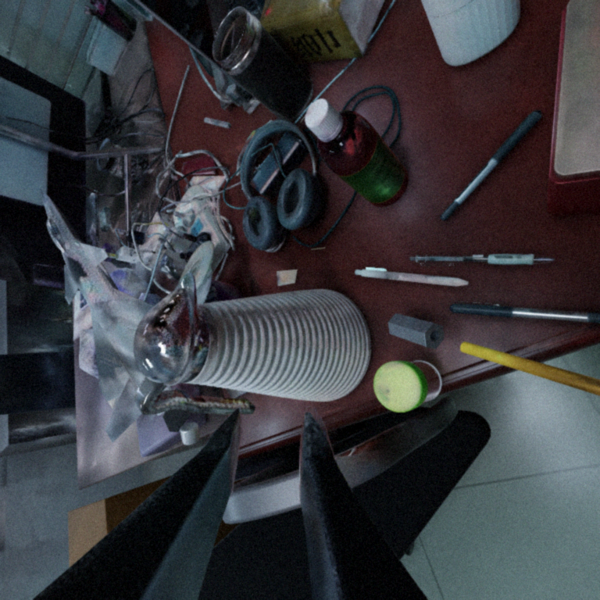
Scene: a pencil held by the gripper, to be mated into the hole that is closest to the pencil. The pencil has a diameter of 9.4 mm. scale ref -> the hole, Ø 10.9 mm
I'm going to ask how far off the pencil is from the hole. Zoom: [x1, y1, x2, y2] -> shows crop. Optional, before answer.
[400, 280, 520, 400]
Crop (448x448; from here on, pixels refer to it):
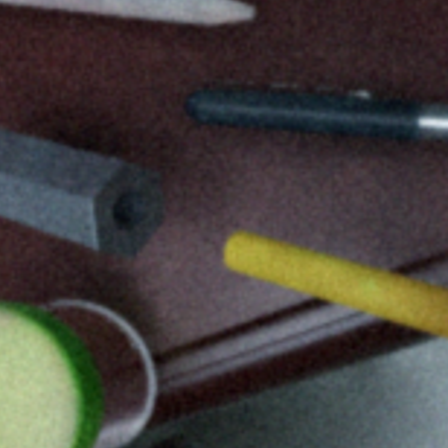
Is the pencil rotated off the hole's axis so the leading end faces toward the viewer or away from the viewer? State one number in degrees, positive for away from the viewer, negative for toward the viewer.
-1
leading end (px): [238, 250]
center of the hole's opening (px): [128, 210]
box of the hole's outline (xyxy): [112, 189, 144, 231]
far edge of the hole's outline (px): [143, 214]
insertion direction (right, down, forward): [-0.39, -0.13, 0.91]
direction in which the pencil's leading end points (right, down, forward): [-0.42, -0.13, 0.90]
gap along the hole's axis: 3.22 cm
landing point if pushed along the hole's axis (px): [127, 216]
